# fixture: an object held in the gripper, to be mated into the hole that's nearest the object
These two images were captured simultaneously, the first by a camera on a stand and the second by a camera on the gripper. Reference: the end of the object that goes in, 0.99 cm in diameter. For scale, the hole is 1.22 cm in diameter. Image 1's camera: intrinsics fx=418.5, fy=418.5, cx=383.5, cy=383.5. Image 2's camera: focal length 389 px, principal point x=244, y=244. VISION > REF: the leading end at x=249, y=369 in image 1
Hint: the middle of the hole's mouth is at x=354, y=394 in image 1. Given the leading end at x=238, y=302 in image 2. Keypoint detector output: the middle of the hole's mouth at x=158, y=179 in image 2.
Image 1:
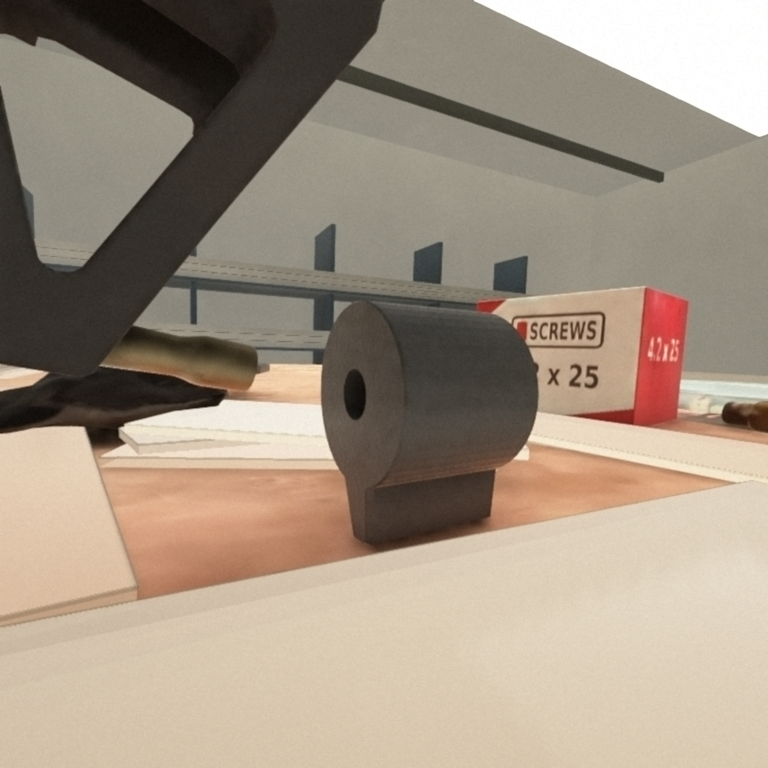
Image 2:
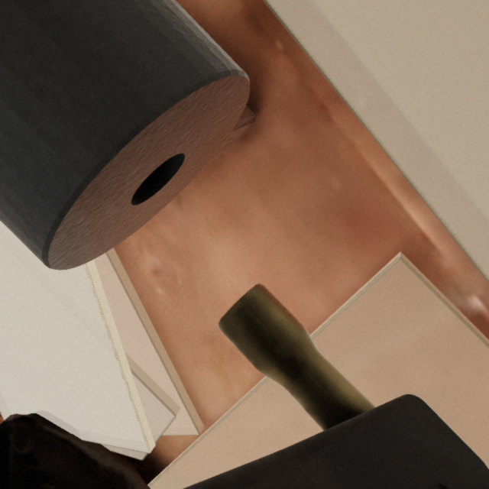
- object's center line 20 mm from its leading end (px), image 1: x=143, y=349
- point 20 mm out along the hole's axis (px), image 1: x=270, y=397
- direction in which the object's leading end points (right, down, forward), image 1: [0.77, 0.15, 0.62]
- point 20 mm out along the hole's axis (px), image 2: x=241, y=263
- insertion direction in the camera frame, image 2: [-0.70, -0.71, -0.02]
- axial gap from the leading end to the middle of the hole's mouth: 24 mm
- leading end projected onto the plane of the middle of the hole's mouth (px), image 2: x=132, y=196
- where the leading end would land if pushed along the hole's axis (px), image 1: x=351, y=369

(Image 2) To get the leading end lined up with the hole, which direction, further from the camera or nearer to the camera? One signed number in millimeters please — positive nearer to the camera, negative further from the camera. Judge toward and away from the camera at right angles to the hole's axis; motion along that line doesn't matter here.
-4

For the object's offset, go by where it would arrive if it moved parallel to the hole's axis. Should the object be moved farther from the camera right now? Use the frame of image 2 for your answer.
Yes

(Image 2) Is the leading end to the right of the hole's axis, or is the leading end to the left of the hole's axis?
left

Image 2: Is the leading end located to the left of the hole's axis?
yes

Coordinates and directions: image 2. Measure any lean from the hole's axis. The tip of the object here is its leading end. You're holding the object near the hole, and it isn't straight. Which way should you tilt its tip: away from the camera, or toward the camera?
toward

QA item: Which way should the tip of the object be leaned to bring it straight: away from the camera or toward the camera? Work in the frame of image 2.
The tip should be leaned 13° toward the camera.

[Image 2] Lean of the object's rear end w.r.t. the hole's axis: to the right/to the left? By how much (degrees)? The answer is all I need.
0°
